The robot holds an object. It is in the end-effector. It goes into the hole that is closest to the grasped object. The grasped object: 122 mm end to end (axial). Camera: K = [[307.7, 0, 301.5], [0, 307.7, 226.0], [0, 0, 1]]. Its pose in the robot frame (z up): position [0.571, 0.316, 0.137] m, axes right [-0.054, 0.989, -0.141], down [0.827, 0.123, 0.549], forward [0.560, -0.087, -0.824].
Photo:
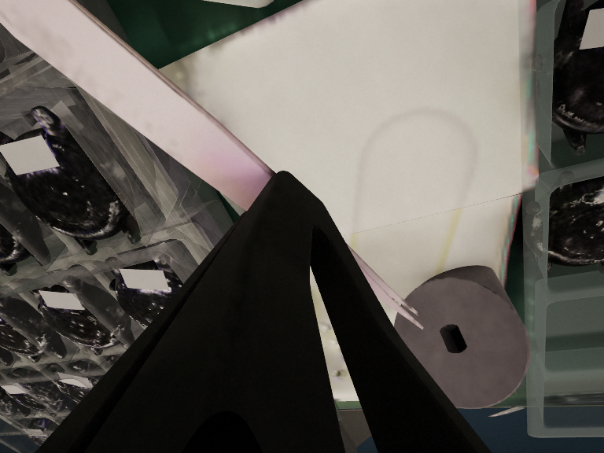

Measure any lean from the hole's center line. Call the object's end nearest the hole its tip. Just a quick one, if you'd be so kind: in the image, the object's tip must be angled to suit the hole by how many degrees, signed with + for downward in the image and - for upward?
-19°

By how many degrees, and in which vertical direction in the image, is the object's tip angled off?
19° down

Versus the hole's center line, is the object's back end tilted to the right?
No

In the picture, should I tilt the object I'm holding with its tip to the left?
Yes

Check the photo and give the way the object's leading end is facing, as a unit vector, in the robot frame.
[0.69, 0.69, -0.21]

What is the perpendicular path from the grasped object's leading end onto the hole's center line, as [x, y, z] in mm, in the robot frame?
[-0.2, 5.8, 5.7]

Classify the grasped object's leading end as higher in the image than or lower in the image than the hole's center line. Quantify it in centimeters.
0.54 cm higher
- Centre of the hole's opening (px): (452, 338)
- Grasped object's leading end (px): (420, 321)
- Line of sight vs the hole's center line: 11 deg
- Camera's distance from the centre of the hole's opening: 13.0 cm
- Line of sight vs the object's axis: 34 deg
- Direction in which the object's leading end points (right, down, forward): [0.68, 0.54, 0.50]
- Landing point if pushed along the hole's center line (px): (433, 323)
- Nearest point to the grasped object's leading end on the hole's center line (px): (442, 337)
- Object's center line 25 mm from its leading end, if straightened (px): (393, 315)
